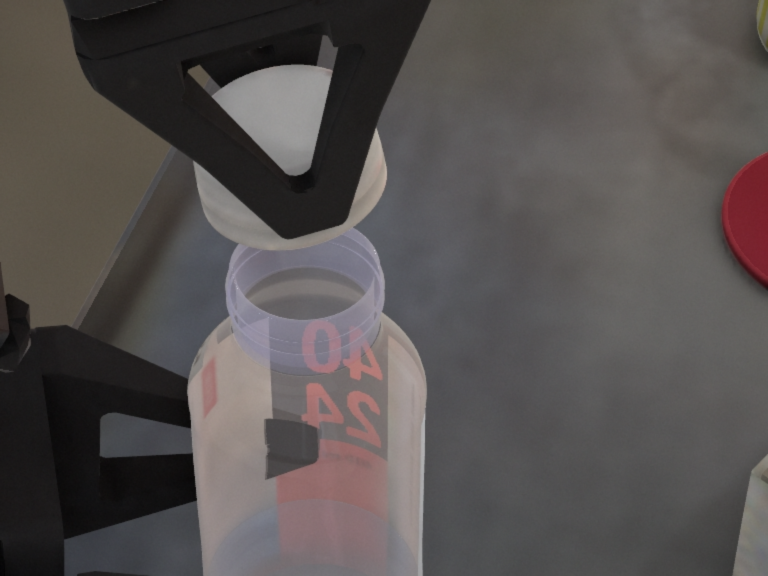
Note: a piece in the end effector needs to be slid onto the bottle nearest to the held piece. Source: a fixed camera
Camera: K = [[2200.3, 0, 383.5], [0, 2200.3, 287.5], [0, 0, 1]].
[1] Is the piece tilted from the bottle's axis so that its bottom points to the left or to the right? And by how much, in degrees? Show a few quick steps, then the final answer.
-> Bottom at (294, 188)
20 mm back along its center line: (278, 119)
If it were straight, that would be at (293, 121)
The difference has a component of 14.1 px to the left
At about 4.63 px/mm, that's 14.1 / 4.63 = 3.0 mm
Its rear end leans asin(3.0 / 20) = 9° that way, so its bottom points to the right
Final answer: 9° right
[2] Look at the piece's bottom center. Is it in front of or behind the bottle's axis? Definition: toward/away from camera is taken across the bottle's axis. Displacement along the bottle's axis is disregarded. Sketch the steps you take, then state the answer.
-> Bottom at (294, 188), bottle at (304, 267)
Gap along the axis ≈ 22.3 mm
Pushed straight on, it lands at (297, 258)
Its miss has a component of 8.8 px away from the viewer
Scale that way ≈ 3.12 px/mm
Offset = 8.8 / 3.12 = 2.8 mm
Final answer: Behind
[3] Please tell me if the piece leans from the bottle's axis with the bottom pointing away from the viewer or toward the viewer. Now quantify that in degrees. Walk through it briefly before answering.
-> Bottom at (294, 188)
20 mm back along its center line: (278, 119)
If it were straight, that would be at (293, 121)
The difference has a component of 2.4 px away from the viewer
At about 3.1 px/mm, that's 2.4 / 3.1 = 0.8 mm
Its rear end leans asin(0.8 / 20) = 2° that way, so its bottom points toward the viewer
Final answer: 2° toward
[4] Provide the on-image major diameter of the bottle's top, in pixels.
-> 153
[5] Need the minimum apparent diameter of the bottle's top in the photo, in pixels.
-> 109
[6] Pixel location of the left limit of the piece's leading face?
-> (202, 201)
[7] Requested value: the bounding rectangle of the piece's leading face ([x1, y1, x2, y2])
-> [202, 126, 387, 253]
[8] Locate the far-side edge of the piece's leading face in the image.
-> (293, 127)
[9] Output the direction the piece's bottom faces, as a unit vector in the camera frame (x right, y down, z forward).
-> [0.15, 0.71, 0.69]
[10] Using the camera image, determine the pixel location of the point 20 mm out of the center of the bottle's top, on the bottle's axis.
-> (303, 204)
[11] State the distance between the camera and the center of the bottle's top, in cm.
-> 50.4 cm
